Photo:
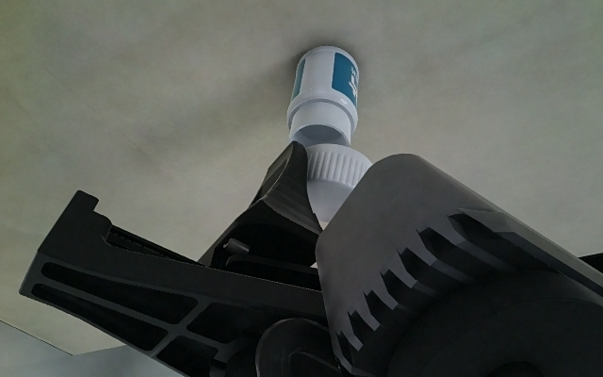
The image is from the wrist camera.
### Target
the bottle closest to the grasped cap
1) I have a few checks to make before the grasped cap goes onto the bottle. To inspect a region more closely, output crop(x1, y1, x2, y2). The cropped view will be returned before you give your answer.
crop(260, 70, 420, 230)
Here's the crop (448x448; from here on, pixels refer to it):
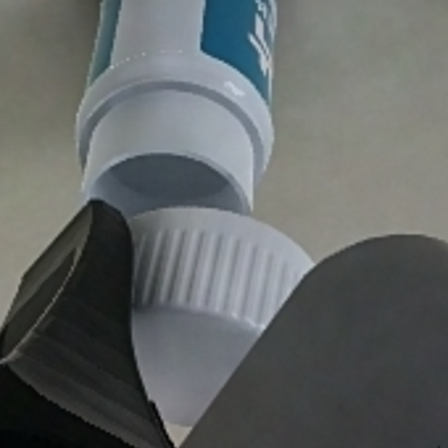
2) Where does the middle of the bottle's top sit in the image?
(164, 216)
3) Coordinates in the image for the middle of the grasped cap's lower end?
(208, 278)
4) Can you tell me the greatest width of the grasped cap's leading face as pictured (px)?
227 px
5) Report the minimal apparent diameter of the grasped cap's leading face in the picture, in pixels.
131 px
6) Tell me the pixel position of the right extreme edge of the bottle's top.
(251, 225)
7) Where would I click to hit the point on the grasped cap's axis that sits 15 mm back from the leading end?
(192, 357)
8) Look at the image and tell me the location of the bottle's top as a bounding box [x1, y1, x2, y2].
[78, 147, 251, 279]
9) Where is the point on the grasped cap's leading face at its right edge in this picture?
(321, 298)
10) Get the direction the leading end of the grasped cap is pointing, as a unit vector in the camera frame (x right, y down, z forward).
[0.20, -0.82, 0.53]
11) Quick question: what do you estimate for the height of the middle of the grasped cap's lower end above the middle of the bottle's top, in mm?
24 mm
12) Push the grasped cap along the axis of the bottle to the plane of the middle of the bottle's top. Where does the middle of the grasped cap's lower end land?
(216, 182)
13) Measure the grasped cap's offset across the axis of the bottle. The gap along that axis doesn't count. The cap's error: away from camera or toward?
Toward the camera.
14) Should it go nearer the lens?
No
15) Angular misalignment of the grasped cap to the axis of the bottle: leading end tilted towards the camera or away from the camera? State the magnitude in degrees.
towards, 11°
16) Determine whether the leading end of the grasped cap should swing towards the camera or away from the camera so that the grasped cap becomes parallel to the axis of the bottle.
away
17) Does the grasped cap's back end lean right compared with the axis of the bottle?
no
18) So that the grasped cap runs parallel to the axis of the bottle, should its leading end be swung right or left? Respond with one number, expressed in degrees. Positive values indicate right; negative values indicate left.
-5
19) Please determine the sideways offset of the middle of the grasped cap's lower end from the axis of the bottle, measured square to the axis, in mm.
12 mm
